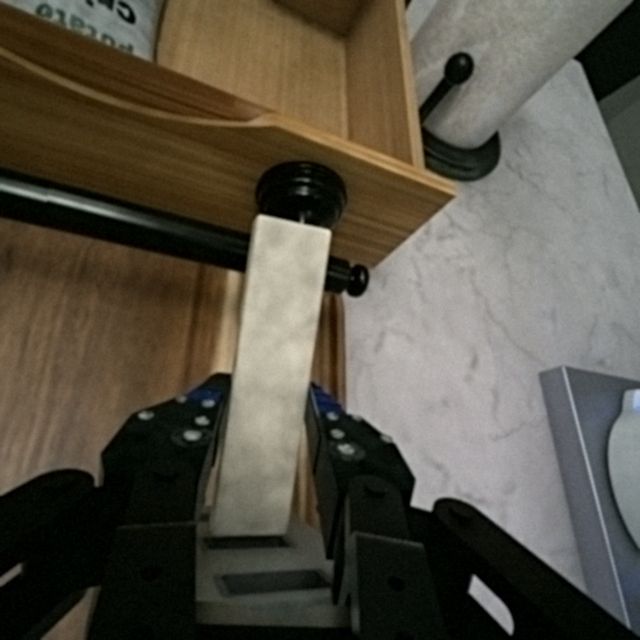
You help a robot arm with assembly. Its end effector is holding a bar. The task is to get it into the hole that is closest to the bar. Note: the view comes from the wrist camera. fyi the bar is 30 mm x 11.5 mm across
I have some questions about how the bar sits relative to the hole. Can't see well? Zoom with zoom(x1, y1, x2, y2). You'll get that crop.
zoom(110, 250, 450, 590)
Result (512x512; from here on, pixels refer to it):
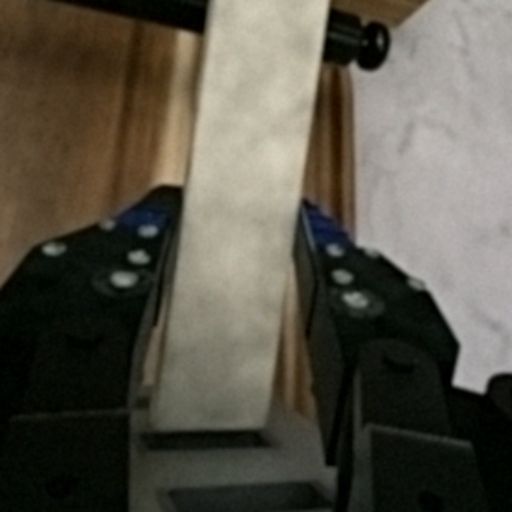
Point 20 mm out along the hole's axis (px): [216, 359]

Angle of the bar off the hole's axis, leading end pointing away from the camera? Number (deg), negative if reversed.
14

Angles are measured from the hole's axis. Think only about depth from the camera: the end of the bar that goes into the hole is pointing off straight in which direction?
Away from the camera
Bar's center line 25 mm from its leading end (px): [221, 327]
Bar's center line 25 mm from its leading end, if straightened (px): [220, 321]

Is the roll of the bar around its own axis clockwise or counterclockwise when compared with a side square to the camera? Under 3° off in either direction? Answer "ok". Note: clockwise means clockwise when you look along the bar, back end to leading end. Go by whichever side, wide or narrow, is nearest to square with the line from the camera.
Counterclockwise

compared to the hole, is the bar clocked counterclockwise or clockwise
clockwise
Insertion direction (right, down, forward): [-0.10, 0.97, -0.24]
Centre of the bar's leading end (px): [207, 420]

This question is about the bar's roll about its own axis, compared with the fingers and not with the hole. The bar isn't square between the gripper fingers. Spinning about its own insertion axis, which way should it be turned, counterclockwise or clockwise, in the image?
clockwise

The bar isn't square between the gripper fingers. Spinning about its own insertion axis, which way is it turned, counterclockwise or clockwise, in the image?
counterclockwise
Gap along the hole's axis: 4.9 mm
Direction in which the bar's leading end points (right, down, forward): [-0.15, 0.99, 0.00]
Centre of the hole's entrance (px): [206, 440]
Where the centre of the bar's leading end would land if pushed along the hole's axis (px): [205, 440]

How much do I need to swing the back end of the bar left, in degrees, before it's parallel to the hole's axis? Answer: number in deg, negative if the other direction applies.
1
